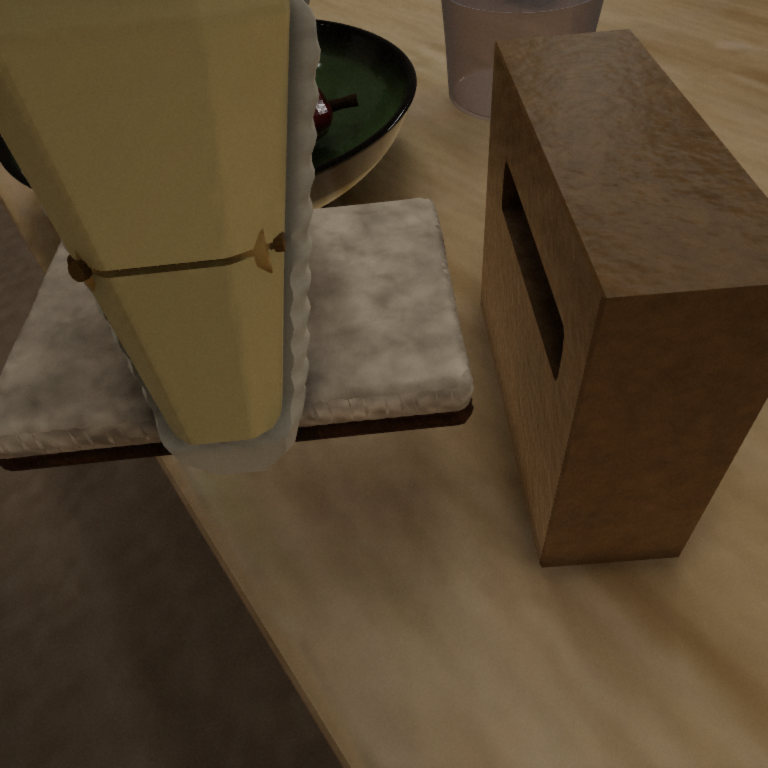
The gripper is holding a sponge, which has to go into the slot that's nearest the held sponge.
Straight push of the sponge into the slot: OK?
Not yet. Shift the sponge 7.9 mm toward the top of the picture and 10.2 mm further from the camera. Then slide it straight in.
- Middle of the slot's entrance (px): (527, 258)
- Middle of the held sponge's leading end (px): (454, 296)
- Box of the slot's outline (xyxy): [501, 156, 566, 385]
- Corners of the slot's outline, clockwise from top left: (505, 156), (566, 332), (556, 385), (501, 207)
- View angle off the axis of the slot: 78 degrees
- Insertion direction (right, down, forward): [1.00, -0.08, -0.02]
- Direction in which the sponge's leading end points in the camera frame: [0.99, -0.11, -0.02]
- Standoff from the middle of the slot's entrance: 20.5 mm
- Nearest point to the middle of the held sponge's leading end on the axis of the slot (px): (448, 264)
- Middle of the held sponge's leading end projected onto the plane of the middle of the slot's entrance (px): (538, 289)
